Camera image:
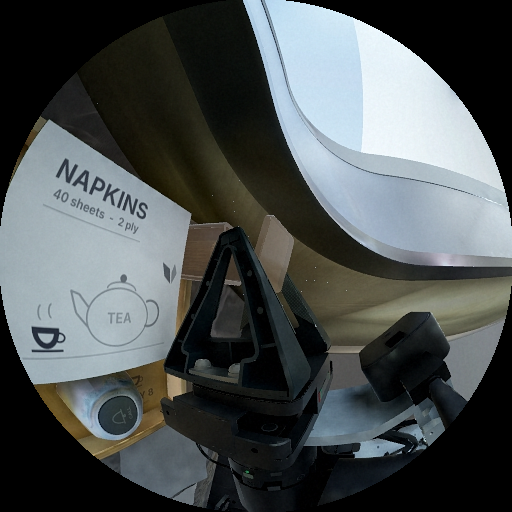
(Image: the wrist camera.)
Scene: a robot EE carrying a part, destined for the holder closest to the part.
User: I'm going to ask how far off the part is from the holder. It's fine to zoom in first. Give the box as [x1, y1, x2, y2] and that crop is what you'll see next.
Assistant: [150, 170, 310, 330]
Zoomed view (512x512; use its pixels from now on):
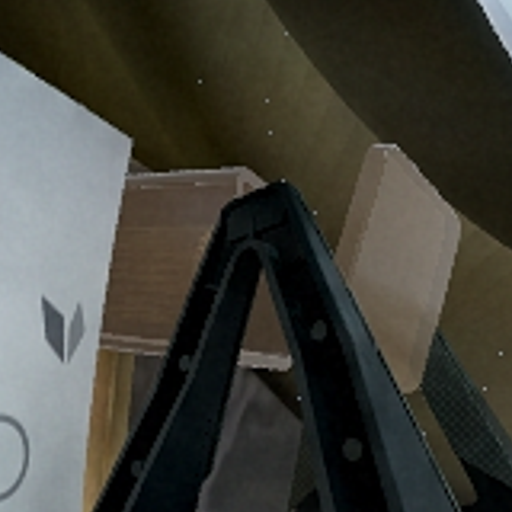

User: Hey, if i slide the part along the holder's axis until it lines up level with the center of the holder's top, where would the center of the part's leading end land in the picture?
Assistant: (246, 274)

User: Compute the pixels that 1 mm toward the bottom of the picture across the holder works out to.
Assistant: 4.6

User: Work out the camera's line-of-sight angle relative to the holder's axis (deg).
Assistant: 65.1

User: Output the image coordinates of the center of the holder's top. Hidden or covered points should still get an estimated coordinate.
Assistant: (268, 278)

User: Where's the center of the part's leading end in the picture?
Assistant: (389, 279)

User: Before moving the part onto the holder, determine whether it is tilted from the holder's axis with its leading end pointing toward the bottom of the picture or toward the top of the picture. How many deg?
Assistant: 7.7° up

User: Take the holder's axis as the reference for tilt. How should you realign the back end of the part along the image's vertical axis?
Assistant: Tilt it up

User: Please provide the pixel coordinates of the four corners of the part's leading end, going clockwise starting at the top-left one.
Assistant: (370, 134), (448, 219), (402, 391), (301, 366)

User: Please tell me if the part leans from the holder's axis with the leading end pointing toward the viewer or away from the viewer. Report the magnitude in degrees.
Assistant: 14.7° away

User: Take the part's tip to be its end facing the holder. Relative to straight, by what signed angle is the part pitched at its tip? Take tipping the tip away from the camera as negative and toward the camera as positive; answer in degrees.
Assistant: -14.7°

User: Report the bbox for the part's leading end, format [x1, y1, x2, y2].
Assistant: [301, 134, 448, 391]

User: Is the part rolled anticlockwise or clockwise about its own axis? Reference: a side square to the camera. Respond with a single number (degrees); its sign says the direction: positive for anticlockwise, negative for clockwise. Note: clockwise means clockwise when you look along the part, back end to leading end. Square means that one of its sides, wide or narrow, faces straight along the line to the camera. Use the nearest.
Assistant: -10.7

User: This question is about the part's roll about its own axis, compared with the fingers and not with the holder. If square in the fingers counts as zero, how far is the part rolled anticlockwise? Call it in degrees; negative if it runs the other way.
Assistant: -0.5

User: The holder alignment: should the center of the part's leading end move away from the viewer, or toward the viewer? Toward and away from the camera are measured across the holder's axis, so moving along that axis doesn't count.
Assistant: Away

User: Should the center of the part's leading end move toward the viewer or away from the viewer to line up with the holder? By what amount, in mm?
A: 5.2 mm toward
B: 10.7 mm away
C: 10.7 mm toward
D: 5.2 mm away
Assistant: B

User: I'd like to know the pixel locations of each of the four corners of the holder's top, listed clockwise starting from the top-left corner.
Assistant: (239, 159), (309, 219), (293, 372), (213, 360)

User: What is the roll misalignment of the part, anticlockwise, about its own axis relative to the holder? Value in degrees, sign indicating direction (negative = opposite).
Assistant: -2.5

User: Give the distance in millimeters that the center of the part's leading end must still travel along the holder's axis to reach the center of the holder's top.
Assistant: 29.4 mm
